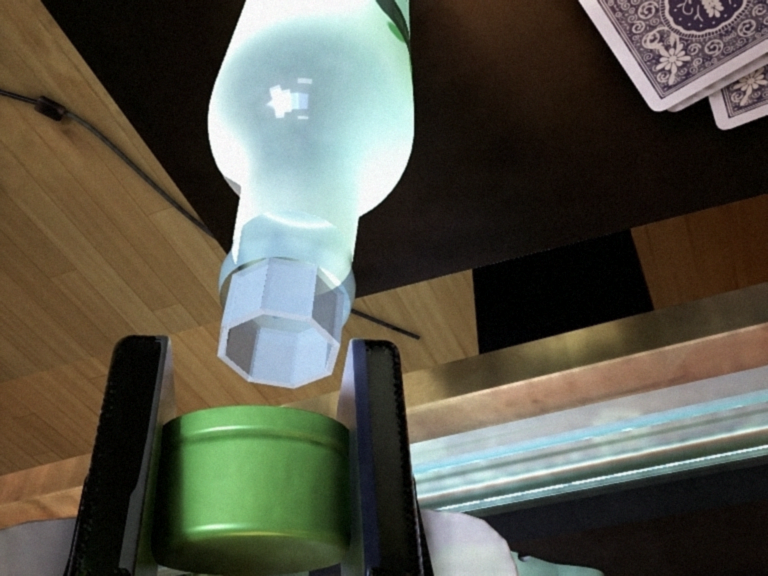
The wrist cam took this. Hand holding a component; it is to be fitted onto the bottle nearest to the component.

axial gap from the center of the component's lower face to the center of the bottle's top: 26.8 mm
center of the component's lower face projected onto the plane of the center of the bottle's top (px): (278, 302)
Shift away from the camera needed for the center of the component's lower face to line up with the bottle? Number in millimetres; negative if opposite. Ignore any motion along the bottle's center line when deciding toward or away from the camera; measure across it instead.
12.7
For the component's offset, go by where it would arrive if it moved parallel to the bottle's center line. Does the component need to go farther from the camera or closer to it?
Farther from the camera, by 12.7 mm.
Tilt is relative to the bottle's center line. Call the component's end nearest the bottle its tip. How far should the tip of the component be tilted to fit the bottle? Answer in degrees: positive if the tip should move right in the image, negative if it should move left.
+6.4°
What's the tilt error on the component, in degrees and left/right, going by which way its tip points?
6.4° left
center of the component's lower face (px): (256, 440)
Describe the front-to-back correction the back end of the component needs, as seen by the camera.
Leaning toward the camera
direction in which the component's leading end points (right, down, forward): [-0.04, -0.86, 0.50]
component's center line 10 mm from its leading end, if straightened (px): (245, 505)
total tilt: 14.4°
